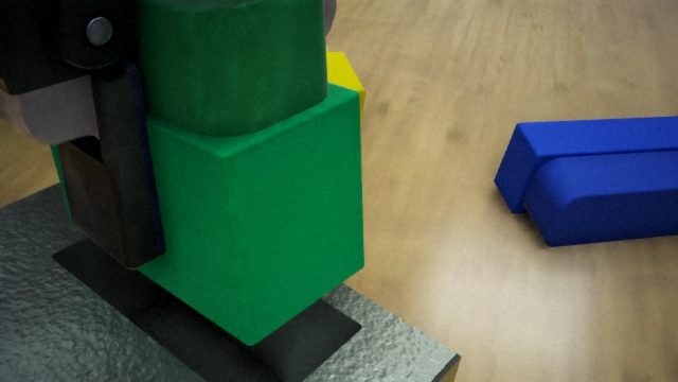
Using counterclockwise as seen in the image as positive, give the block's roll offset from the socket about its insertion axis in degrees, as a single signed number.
-4
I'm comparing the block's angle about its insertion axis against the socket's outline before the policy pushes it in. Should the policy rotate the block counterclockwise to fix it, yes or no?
Yes.
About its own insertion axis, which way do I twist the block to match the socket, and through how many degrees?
Counterclockwise, through 4 degrees.
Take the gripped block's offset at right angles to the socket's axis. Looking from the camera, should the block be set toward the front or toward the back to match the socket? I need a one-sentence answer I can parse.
It should be set toward the front.
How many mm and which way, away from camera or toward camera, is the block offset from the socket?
4.4 mm away from the camera.
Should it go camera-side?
Yes.
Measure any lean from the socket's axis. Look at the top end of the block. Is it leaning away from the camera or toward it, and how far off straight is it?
Away from the camera, 6 degrees
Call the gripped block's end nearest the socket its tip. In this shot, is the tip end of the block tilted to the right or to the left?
It's tilted to the right.
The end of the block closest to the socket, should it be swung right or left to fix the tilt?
It should be swung left.
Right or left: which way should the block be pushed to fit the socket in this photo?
It should be pushed to the left.
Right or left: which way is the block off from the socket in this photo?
It's off to the right.
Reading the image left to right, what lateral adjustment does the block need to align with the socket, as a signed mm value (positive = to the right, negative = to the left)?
-1.5 mm
